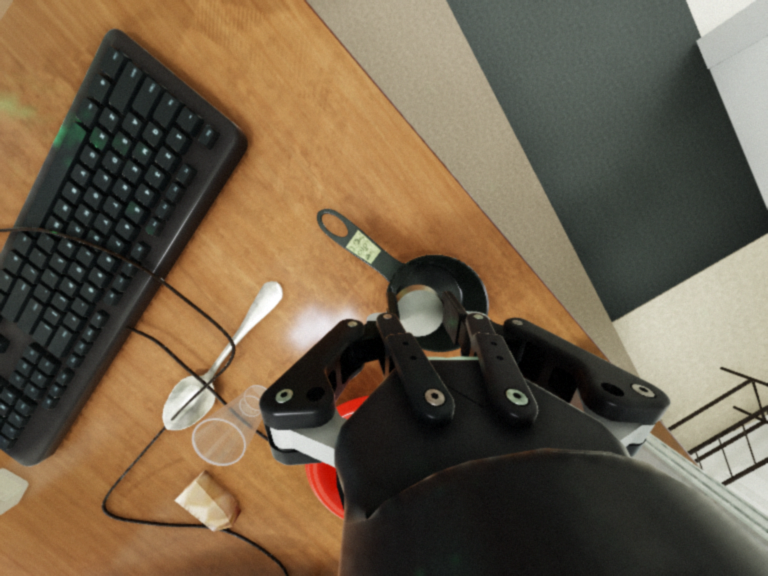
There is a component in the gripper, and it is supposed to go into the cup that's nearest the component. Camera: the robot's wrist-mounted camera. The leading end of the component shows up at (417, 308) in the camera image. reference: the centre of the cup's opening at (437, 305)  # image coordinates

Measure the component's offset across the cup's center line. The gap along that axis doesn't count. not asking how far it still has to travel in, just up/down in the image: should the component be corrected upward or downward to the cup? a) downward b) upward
a

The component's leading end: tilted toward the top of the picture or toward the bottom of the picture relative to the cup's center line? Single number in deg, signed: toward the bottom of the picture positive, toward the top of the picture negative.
-7

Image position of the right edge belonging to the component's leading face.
(441, 308)

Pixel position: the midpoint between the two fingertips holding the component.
(417, 302)

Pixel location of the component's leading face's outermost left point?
(392, 308)

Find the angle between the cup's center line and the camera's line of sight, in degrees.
18

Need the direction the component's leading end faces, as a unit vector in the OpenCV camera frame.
[-0.02, -0.29, 0.96]

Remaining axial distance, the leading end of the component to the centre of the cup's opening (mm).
Can't tell exactly at this size: about 10 to 30 mm. A closer look would help.

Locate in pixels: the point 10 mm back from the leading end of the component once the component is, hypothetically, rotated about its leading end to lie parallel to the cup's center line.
(418, 312)

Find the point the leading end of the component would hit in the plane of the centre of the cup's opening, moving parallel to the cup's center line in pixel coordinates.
(414, 302)
